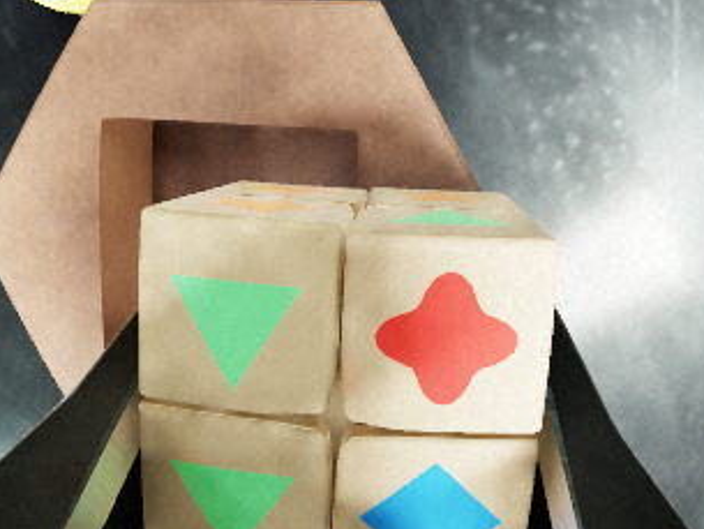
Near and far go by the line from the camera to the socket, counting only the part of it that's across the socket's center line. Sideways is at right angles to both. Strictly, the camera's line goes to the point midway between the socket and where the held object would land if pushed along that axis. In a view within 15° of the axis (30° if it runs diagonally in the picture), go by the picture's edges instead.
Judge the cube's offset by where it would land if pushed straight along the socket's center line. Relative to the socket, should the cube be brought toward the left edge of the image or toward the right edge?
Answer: It should be brought toward the left edge.

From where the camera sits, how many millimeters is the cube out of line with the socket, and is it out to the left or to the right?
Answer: 28.9 mm, to the right

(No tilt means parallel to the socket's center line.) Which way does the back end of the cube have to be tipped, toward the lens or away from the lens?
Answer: Away from the lens
